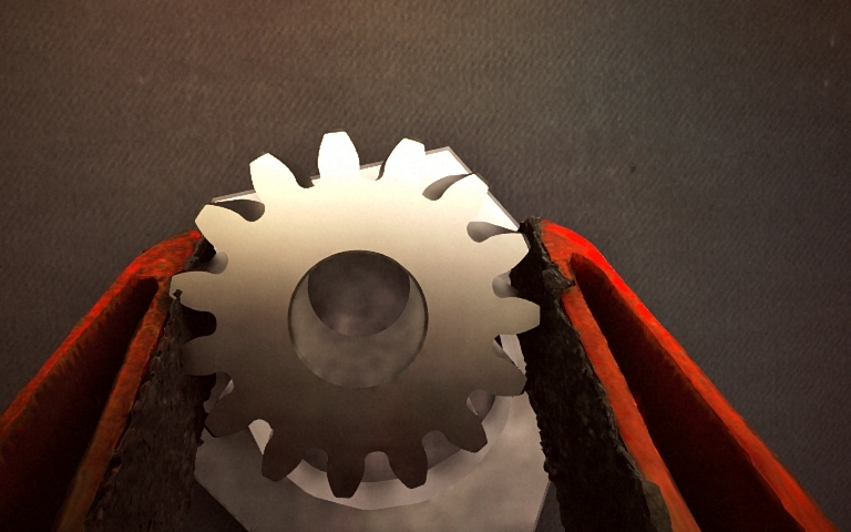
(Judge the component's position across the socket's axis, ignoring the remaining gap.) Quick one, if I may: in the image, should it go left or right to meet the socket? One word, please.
right
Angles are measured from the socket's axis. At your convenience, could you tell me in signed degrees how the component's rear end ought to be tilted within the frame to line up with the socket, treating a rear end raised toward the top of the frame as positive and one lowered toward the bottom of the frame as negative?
+3.0°
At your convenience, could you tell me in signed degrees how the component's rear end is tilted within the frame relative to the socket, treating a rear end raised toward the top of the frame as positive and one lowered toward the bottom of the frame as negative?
-3.0°
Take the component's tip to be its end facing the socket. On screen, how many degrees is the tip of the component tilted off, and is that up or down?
3.0°, up
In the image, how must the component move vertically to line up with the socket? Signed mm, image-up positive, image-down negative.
-14.2 mm
